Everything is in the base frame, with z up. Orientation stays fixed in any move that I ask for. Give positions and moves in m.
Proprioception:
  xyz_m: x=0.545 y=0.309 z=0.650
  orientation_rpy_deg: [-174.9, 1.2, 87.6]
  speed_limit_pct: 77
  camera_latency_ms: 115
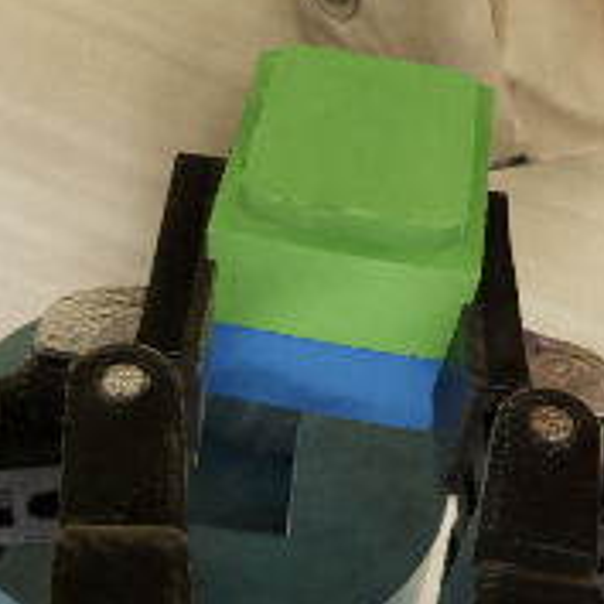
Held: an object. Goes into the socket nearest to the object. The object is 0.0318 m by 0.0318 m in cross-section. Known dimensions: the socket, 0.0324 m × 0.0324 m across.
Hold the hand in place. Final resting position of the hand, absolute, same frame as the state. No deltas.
x=0.545 y=0.309 z=0.650
